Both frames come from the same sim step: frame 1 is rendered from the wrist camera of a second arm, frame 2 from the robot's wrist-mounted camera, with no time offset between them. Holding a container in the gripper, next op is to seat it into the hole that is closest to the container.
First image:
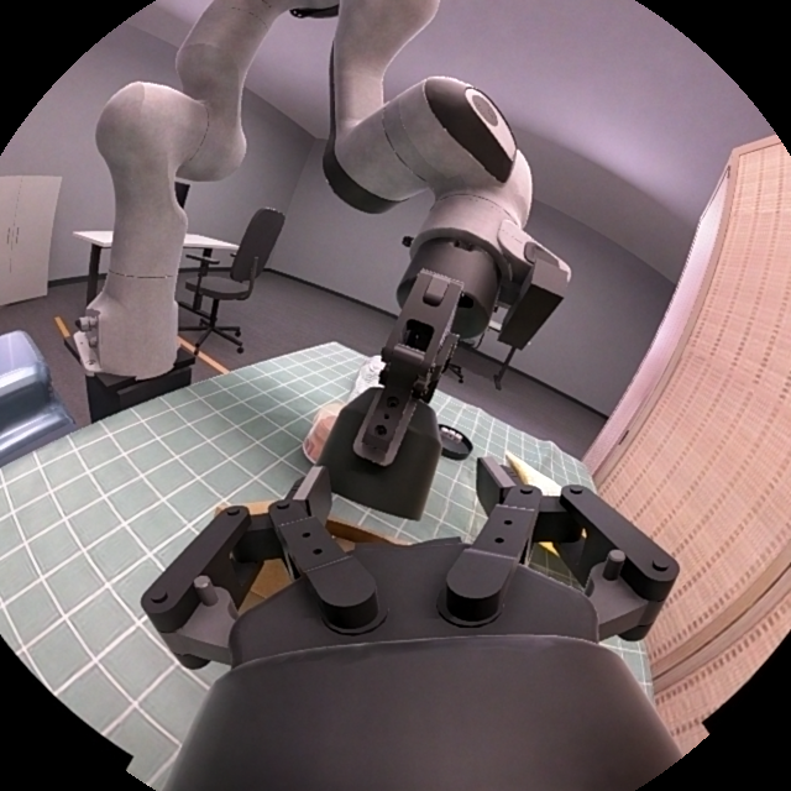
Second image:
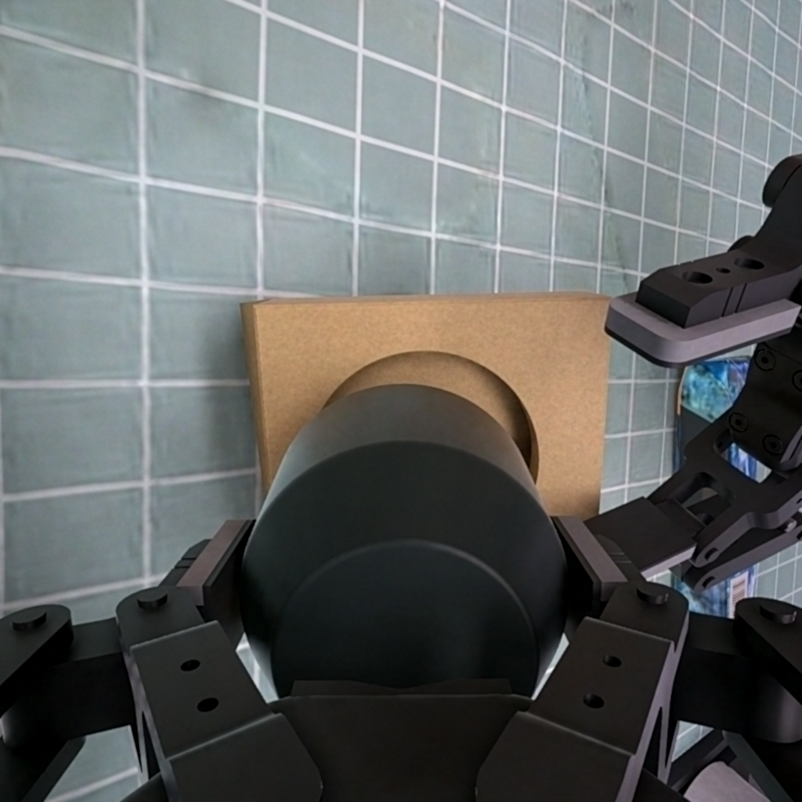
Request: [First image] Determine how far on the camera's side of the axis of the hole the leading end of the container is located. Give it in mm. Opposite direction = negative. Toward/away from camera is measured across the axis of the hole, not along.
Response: -7.4
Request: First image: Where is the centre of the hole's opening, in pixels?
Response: x=357, y=539
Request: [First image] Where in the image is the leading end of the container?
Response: x=364, y=499
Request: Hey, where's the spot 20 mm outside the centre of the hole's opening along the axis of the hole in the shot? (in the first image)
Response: x=367, y=510
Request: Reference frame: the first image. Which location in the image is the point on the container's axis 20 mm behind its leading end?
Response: x=375, y=470
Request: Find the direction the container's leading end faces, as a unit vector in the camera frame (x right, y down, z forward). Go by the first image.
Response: [-0.35, 0.91, -0.24]
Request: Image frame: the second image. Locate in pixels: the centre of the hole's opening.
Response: x=423, y=465
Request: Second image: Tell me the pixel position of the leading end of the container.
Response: x=403, y=510
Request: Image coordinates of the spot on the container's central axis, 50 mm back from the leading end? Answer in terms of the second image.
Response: x=404, y=605
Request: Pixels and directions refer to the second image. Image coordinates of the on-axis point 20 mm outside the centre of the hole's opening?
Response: x=425, y=488
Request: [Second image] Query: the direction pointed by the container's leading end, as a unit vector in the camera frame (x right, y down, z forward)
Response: [0.00, -0.22, 0.98]
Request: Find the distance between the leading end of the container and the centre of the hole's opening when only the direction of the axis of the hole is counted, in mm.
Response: 25.3 mm
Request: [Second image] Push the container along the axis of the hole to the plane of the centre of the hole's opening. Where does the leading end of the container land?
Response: x=402, y=478
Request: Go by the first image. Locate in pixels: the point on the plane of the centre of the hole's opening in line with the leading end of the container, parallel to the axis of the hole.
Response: x=351, y=535
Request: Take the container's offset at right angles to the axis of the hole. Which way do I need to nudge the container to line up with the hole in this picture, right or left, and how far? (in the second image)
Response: Right, 7.2 mm
